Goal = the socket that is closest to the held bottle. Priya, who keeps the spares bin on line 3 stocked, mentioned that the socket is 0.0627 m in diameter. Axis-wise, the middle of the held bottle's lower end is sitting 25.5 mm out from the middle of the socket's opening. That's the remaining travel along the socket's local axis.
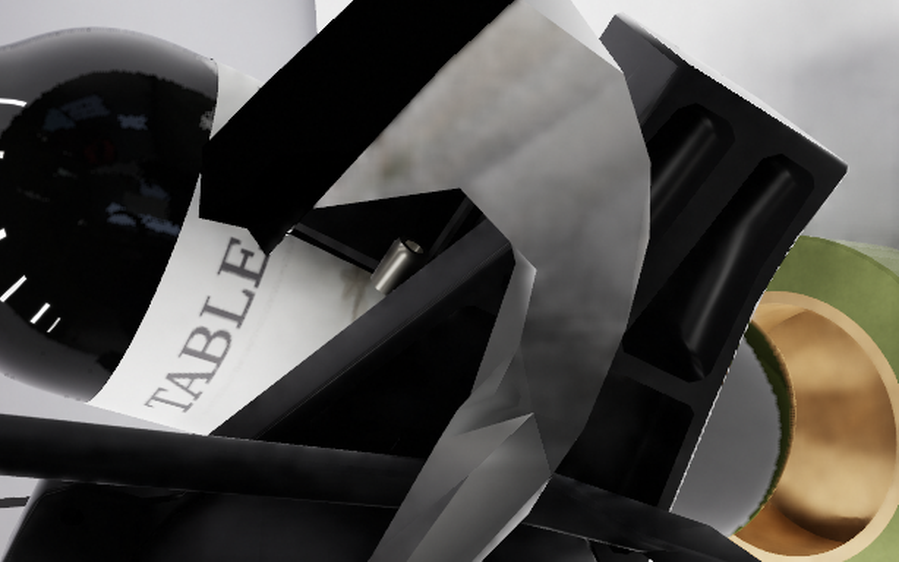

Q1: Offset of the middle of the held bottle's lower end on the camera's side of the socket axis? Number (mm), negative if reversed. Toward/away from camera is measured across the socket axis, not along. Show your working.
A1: Leading end at [698, 428], socket at [773, 427]
Gap along the axis ≈ 25.5 mm
Pushed straight in, it lands at [763, 424]
Its miss has a component of 9.5 px away from the camera
Scale that way ≈ 3.42 px/mm
Offset = 9.5 / 3.42 = 2.8 mm
So: -2.8

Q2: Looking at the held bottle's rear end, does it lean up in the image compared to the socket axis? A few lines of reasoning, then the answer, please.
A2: Leading end at [698, 428]
50 mm back along its center line: [536, 369]
If it were straight, that would be at [540, 439]
The difference has a component of 70.7 px up in the image
At about 4.8 px/mm, that's 70.7 / 4.8 = 14.7 mm
Its rear end leans asin(14.7 / 50) = 17° that way, so its leading end points down in the image
So: Yes

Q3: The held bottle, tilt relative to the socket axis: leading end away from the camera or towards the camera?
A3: Towards

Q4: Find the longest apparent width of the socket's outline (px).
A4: 257 px

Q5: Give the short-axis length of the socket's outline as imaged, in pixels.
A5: 216 px

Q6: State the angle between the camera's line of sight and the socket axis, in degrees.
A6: 35 deg

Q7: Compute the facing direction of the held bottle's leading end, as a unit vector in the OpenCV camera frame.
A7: [0.83, 0.33, 0.45]

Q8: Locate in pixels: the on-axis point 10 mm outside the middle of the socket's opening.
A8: [748, 429]

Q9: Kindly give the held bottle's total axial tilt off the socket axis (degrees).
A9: 17 deg
